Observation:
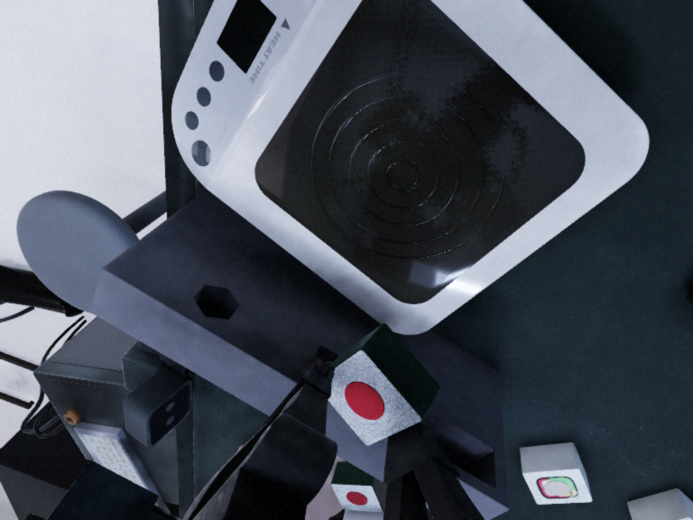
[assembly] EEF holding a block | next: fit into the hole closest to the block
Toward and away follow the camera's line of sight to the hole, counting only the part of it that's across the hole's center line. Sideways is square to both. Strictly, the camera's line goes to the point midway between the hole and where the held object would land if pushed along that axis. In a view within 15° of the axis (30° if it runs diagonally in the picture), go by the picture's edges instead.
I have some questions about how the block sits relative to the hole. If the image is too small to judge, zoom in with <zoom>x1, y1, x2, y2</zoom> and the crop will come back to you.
<zoom>200, 230, 490, 520</zoom>
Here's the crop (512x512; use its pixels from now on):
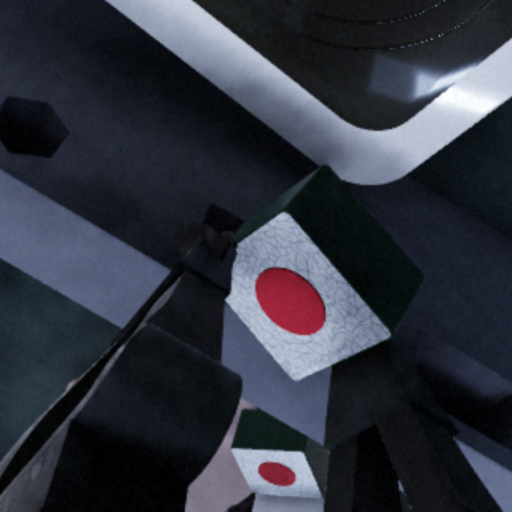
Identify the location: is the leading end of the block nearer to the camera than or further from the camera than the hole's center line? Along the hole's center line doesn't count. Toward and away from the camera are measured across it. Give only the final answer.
Nearer
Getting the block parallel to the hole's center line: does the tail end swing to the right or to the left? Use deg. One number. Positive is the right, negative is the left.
-9
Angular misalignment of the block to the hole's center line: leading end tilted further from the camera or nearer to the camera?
Further
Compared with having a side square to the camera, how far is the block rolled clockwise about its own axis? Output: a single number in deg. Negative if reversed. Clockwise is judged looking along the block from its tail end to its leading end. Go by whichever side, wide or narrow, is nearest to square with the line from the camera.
-16
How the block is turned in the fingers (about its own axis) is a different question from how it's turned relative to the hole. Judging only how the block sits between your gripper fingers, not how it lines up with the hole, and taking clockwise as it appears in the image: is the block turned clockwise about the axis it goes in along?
Yes
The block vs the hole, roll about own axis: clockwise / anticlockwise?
Clockwise
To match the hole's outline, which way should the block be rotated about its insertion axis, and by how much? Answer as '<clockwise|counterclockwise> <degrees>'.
counterclockwise 17
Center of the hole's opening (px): [255, 262]
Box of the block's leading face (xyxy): [198, 223, 331, 383]
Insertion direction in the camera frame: [-0.48, 0.68, 0.56]
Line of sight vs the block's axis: 41 degrees
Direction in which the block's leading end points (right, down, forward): [-0.56, 0.54, 0.62]
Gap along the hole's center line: 10.7 mm
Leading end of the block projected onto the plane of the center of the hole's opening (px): [247, 320]
